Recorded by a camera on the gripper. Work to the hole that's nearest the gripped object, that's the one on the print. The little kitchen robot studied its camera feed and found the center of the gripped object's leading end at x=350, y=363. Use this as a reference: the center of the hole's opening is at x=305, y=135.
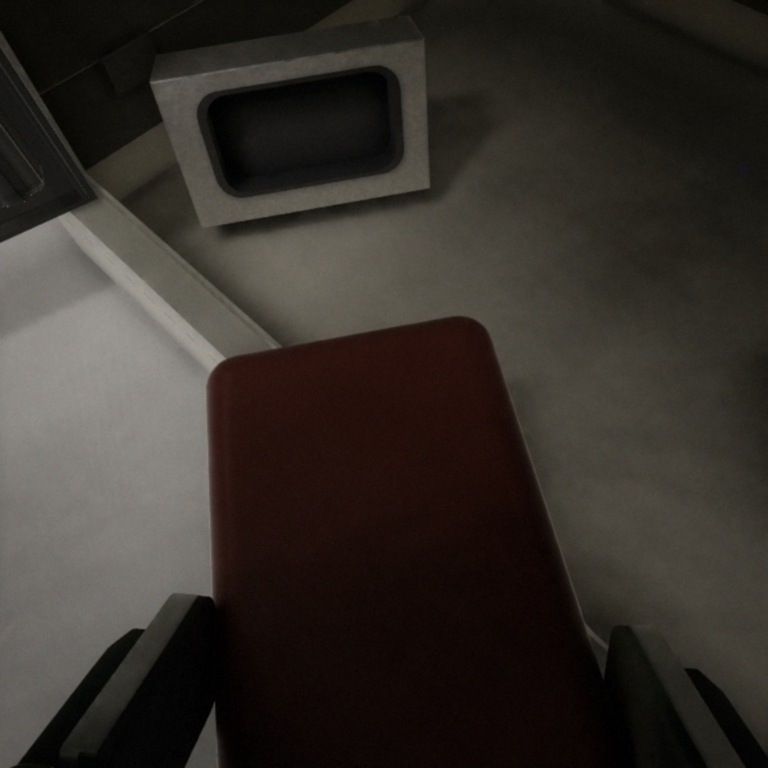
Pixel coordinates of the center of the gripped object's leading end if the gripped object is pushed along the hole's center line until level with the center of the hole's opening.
x=307, y=147
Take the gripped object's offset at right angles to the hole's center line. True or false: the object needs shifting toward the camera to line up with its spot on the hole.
True
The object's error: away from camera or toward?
Away from the camera.
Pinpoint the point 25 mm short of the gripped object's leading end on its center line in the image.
x=366, y=456
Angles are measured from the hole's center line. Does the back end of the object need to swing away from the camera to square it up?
No
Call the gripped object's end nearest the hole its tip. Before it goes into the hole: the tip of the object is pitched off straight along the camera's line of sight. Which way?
Toward the lens
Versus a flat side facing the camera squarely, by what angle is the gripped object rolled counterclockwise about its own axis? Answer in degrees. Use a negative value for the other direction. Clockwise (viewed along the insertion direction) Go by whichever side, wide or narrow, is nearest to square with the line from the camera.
1
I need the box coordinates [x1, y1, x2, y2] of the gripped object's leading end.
[214, 307, 470, 411]
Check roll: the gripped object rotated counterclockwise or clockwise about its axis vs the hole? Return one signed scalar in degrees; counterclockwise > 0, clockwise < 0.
1
